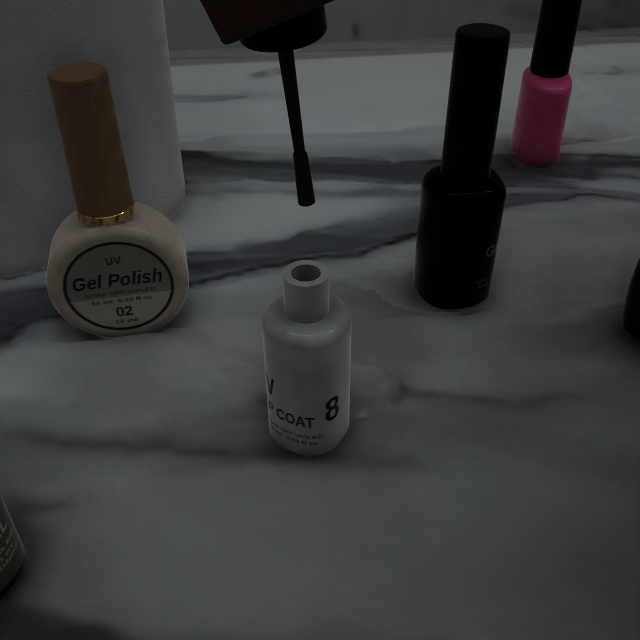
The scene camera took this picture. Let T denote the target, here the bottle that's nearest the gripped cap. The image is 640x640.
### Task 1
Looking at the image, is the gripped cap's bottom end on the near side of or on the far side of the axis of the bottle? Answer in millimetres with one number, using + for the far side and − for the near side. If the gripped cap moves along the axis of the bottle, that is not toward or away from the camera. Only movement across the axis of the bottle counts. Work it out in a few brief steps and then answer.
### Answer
Lower end at (306, 201), bottle at (305, 272)
Gap along the axis ≈ 18.0 mm
Pushed straight in, it lands at (308, 268)
Its miss has a component of 4.7 px to the far side
Scale that way ≈ 2.37 px/mm
Offset = 4.7 / 2.37 = 2.0 mm
Answer: 2.0
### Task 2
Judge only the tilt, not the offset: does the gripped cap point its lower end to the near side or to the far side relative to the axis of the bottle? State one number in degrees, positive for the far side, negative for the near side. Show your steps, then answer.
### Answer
Lower end at (306, 201)
30 mm back along its center line: (288, 73)
If it were straight, that would be at (303, 68)
The difference has a component of 3.4 px to the near side
At about 1.78 px/mm, that's 3.4 / 1.78 = 1.9 mm
Its upper end leans asin(1.9 / 30) = 4° that way, so its lower end points to the far side
Answer: 4
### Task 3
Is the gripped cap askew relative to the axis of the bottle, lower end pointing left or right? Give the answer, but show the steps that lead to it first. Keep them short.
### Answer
Lower end at (306, 201)
30 mm back along its center line: (288, 73)
If it were straight, that would be at (303, 68)
The difference has a component of 15.4 px left
At about 5.05 px/mm, that's 15.4 / 5.05 = 3.0 mm
Its upper end leans asin(3.0 / 30) = 6° that way, so its lower end points right
Answer: right
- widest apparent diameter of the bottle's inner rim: 30 px
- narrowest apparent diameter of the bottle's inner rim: 17 px
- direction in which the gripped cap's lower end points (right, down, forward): [0.11, 0.74, 0.67]
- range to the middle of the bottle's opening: 17.5 cm
